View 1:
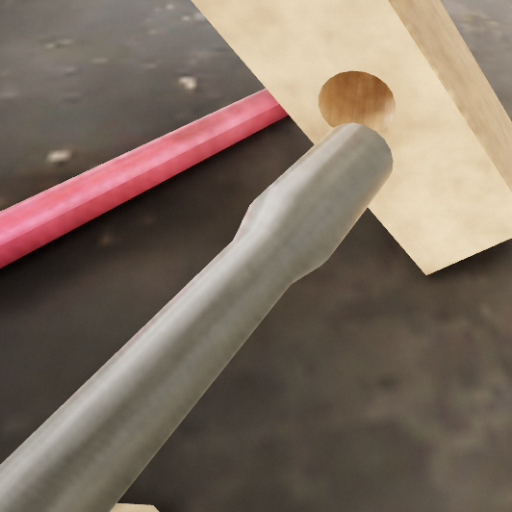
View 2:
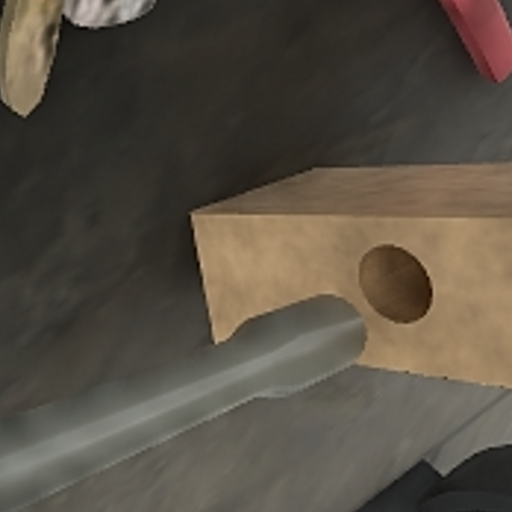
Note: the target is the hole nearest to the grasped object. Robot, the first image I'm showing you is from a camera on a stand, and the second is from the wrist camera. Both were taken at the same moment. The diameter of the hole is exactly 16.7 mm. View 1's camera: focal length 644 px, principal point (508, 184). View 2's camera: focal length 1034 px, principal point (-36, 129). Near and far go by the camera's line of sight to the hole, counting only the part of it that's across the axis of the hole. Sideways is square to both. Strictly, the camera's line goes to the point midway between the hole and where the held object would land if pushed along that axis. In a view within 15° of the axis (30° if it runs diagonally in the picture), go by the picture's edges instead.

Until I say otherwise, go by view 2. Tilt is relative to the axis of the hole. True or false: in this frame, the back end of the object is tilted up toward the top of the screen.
True
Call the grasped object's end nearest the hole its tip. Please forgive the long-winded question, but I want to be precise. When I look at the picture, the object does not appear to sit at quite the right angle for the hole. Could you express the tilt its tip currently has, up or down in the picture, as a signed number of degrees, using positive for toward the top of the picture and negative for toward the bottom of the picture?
-2°
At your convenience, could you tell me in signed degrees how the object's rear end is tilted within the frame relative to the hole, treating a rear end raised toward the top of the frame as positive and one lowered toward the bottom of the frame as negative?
+2°
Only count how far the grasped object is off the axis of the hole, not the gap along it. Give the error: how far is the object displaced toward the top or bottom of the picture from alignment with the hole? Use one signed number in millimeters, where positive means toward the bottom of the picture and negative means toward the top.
+2.7 mm
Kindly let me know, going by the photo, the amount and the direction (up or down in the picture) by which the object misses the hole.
Down, 2.7 mm
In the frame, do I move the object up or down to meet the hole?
up
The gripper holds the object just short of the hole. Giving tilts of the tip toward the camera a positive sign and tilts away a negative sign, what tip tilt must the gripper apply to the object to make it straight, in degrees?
+19°
